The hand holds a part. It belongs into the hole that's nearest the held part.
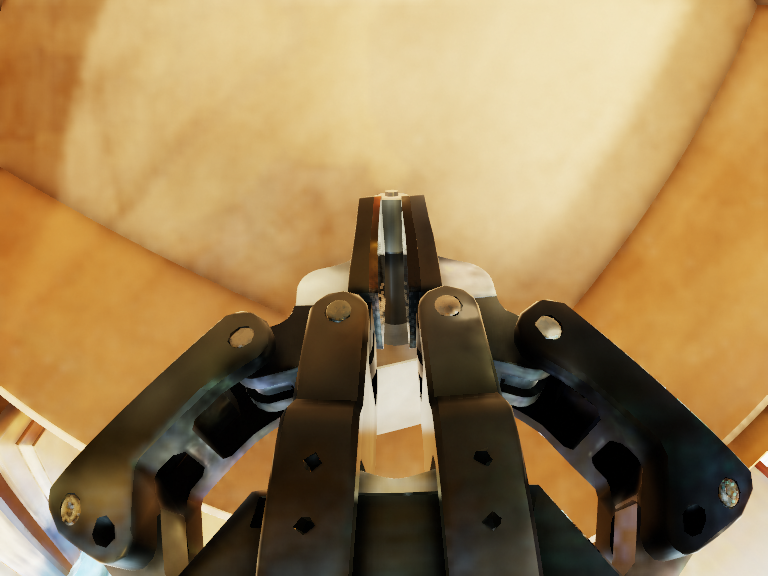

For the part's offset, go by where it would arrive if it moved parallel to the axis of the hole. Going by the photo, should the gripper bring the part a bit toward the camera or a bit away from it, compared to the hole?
A bit toward the camera, 3 mm.

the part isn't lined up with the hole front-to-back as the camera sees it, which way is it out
back, away from the camera

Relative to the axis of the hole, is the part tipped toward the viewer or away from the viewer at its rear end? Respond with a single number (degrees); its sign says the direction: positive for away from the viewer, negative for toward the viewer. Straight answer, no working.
0

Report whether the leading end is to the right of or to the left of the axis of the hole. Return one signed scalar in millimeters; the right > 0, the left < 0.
0

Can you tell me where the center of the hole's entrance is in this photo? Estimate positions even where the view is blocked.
(397, 331)

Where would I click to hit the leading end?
(395, 318)

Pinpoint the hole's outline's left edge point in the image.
(374, 332)

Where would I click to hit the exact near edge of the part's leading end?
(396, 327)

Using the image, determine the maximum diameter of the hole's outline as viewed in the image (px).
45

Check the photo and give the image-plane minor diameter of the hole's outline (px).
26

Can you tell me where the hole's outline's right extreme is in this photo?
(420, 330)

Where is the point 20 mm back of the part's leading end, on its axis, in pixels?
(394, 265)

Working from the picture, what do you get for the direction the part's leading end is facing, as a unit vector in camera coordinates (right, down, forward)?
[0.04, 0.87, 0.48]

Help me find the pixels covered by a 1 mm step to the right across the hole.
2.9

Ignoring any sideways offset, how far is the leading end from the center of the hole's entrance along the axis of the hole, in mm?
4 mm

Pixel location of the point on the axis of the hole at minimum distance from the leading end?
(397, 322)

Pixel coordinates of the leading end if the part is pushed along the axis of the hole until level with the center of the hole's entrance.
(396, 327)

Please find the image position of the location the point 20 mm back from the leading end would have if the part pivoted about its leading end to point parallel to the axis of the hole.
(393, 265)

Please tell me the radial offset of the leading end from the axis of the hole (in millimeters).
3
